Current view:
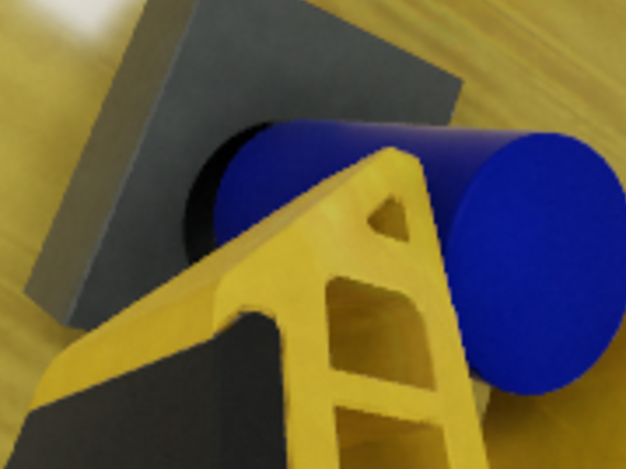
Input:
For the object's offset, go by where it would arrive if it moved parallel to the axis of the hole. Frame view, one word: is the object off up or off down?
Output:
up
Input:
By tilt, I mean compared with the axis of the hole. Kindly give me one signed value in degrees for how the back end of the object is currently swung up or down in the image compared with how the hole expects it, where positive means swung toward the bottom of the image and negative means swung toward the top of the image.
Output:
-2°
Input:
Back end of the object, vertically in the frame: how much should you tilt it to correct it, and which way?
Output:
2°, down
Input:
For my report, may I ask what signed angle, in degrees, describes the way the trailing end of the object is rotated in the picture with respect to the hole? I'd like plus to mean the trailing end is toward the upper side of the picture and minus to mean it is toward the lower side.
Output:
+2°
